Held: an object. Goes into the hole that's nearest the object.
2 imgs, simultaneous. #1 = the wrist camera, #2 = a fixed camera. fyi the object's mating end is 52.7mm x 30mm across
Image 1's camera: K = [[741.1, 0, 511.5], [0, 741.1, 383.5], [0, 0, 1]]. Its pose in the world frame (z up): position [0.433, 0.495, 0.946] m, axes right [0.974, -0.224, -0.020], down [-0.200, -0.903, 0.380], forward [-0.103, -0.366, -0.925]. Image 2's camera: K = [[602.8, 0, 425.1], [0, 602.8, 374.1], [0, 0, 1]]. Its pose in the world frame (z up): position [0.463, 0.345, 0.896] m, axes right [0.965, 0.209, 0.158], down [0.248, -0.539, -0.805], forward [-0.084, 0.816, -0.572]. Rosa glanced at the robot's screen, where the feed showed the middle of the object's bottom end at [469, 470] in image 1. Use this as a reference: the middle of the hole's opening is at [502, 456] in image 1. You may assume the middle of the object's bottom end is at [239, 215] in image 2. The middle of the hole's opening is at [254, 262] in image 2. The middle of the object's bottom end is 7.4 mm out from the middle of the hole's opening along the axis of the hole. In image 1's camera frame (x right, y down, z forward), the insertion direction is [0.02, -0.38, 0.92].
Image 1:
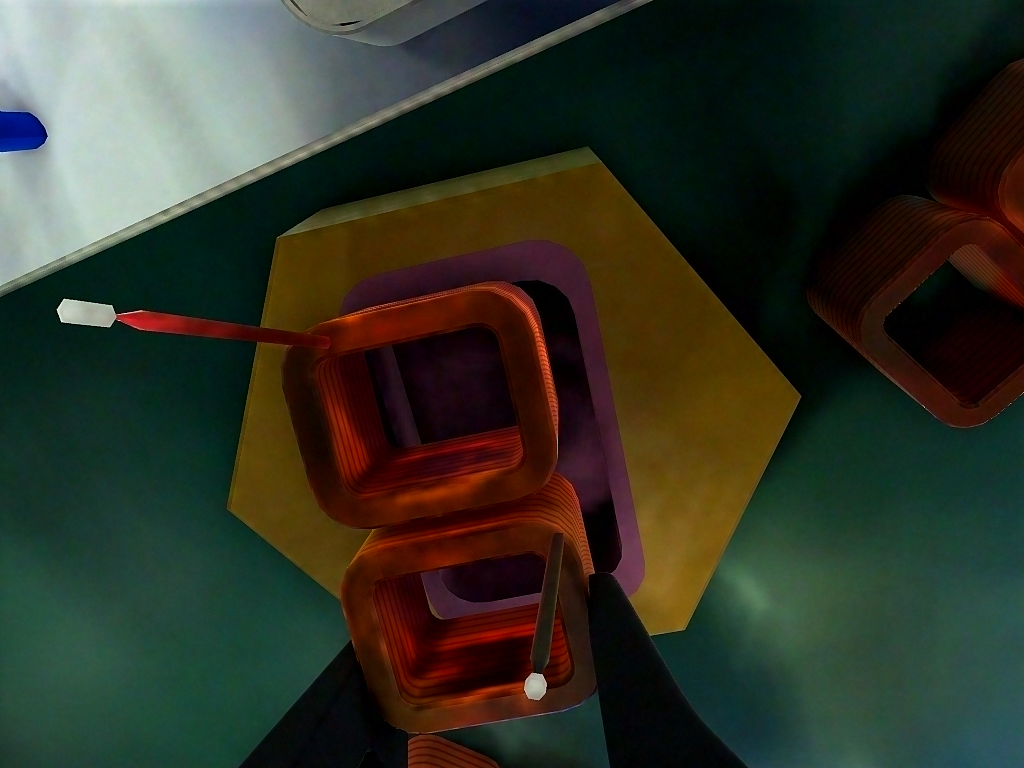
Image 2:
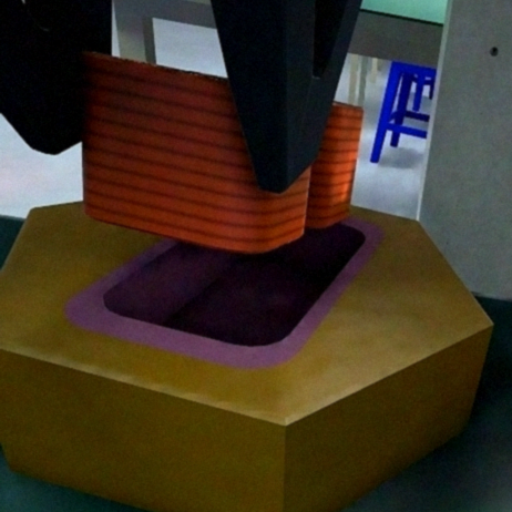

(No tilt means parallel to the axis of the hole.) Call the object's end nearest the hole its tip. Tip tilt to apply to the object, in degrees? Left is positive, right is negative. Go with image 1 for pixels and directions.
+4°
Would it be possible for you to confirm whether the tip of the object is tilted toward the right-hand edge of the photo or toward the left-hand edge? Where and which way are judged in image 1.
It is tilted toward the right-hand edge.
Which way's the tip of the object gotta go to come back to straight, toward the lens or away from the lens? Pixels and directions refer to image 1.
Toward
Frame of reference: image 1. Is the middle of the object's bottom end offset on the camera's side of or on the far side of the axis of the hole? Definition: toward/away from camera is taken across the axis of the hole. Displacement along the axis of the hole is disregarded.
camera's side
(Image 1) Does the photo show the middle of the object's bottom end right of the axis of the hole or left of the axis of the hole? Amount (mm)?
5 mm left
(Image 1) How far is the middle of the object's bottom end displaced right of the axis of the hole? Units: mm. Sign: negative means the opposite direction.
-5
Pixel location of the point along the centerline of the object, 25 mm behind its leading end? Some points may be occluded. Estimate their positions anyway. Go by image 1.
[441, 535]
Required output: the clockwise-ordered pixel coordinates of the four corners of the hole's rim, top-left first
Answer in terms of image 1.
[356, 316], [565, 271], [628, 577], [450, 608]
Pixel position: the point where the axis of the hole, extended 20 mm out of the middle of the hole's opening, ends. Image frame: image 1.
[497, 527]
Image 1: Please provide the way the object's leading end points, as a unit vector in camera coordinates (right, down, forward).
[0.07, -0.18, 0.98]
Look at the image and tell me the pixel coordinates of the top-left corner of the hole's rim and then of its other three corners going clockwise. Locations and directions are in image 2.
[83, 305], [242, 200], [373, 231], [272, 355]
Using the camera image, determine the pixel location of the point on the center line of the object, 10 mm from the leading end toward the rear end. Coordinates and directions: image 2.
[243, 159]
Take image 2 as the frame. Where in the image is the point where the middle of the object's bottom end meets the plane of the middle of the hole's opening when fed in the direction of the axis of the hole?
[239, 251]
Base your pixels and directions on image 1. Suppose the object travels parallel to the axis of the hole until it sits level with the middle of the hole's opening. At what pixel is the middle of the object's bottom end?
[472, 447]
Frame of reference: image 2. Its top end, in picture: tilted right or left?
right
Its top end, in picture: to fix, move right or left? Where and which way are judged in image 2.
left
